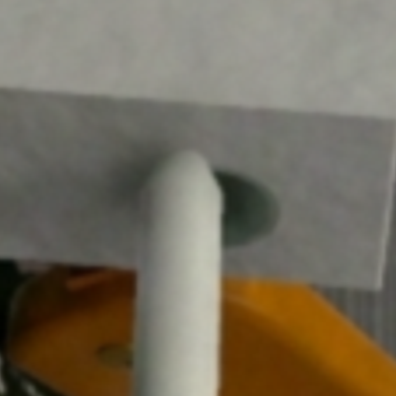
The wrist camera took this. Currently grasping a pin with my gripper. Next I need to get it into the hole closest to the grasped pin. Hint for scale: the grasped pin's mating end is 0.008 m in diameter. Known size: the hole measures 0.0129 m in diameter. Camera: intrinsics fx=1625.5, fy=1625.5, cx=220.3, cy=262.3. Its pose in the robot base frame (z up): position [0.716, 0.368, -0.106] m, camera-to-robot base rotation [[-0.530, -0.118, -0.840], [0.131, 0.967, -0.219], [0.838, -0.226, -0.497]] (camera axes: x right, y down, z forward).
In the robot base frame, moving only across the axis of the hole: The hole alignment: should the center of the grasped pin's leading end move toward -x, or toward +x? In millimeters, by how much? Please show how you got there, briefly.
Move to the right ≈ 3.5 mm, along [-0.56, 0.27, 0.78]
Move further from the camera ≈ 8.1 mm, along [-0.71, 0.34, -0.62]
x: 3.5 × -0.56 + 8.1 × -0.71 = -7.7 mm
Answer: 7.7 mm -x

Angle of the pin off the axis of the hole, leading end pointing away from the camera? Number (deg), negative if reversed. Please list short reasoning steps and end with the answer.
Leading end at (182, 160)
20 mm back along its center line: (176, 338)
If it were straight, that would be at (156, 327)
The difference has a component of 9.2 px further from the camera
At about 5.51 px/mm, that's 9.2 / 5.51 = 1.7 mm
Its back end leans asin(1.7 / 20) = 5° that way, so its leading end points nearer to the camera
Answer: -5

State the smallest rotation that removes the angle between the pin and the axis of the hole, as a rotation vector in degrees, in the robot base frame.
[-1, 1, -7]

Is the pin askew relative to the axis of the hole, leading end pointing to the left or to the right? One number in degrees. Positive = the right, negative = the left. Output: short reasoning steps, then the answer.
Leading end at (182, 160)
20 mm back along its center line: (176, 338)
If it were straight, that would be at (156, 327)
The difference has a component of 21.4 px to the right
At about 10.6 px/mm, that's 21.4 / 10.6 = 2.0 mm
Its back end leans asin(2.0 / 20) = 6° that way, so its leading end points to the left
Answer: -6

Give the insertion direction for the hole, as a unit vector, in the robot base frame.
[-0.43, -0.90, 0.00]

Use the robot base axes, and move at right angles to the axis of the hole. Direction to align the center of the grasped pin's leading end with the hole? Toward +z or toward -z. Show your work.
Move to the right ≈ 3.5 mm, along [-0.56, 0.27, 0.78]
Move further from the camera ≈ 8.1 mm, along [-0.71, 0.34, -0.62]
z: 3.5 × 0.78 + 8.1 × -0.62 = -2.3 mm
Answer: -z

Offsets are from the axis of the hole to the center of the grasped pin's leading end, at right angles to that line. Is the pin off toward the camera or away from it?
toward

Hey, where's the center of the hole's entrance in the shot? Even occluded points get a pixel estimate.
(210, 207)

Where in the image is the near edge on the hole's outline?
(216, 170)

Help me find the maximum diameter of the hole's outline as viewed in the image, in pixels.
122

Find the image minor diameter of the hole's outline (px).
72

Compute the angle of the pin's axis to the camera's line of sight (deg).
58

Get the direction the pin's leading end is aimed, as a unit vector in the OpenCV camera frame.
[0.02, -0.88, 0.48]

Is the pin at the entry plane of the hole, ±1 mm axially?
yes
